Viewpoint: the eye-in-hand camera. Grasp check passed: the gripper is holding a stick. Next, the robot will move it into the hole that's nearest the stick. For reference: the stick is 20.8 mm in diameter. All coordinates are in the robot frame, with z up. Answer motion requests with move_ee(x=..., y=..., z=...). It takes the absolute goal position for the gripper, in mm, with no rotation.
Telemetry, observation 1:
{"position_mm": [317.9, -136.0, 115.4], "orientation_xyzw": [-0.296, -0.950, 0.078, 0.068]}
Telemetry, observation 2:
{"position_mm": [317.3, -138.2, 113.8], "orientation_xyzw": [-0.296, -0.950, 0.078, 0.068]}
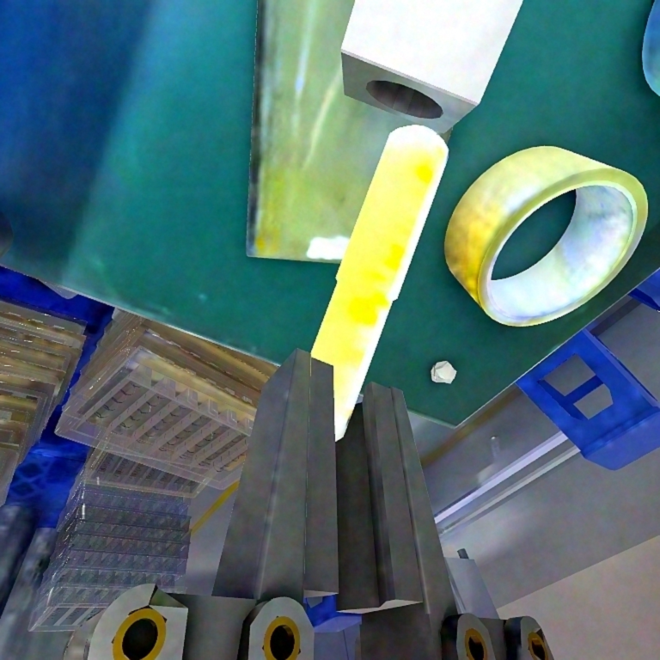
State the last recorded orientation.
[-0.296, -0.950, 0.078, 0.068]
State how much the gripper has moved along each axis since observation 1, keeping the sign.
[-0.6, -2.2, -1.6]
